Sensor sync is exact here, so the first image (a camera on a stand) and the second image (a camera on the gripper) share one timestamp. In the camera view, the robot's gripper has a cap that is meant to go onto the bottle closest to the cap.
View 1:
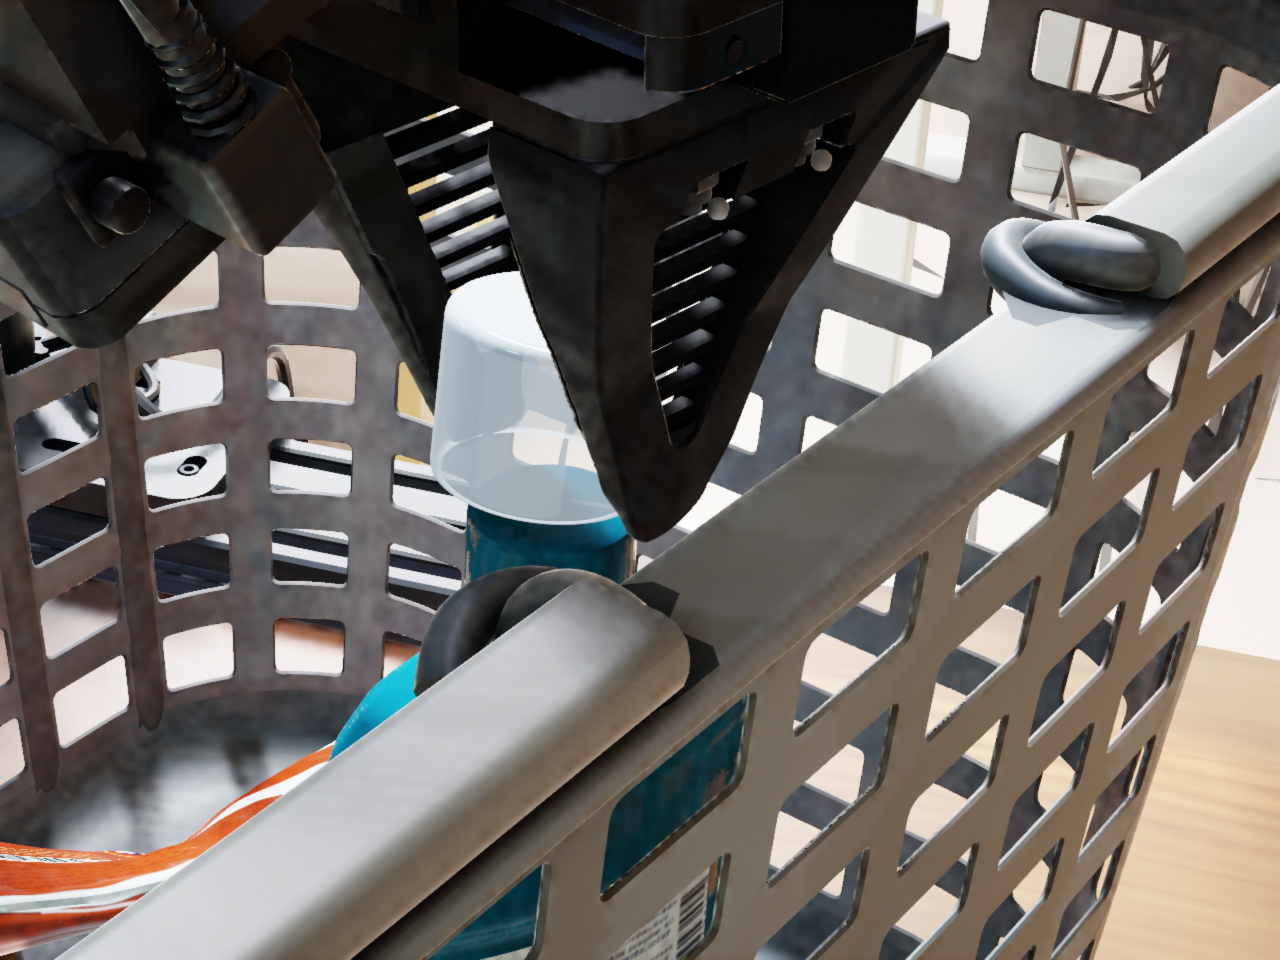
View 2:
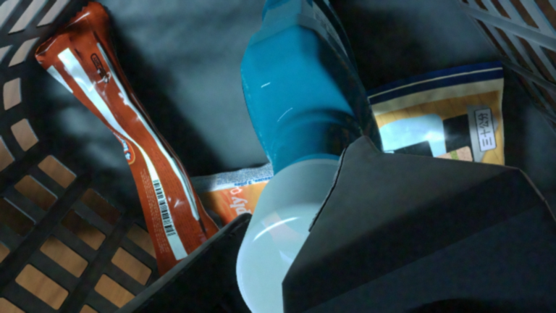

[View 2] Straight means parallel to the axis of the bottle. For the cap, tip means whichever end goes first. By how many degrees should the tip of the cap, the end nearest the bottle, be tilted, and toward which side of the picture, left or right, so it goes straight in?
4° to the left
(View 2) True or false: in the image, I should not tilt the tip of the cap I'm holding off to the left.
False
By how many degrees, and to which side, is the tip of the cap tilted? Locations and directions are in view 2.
4° to the right
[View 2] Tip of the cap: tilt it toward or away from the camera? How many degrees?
Toward, 6°
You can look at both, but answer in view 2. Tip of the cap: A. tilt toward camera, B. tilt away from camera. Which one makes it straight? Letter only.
A
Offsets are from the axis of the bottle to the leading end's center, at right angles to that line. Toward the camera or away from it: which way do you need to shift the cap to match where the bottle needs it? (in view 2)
Toward
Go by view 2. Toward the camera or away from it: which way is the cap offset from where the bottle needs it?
Away
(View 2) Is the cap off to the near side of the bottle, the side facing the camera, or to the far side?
far
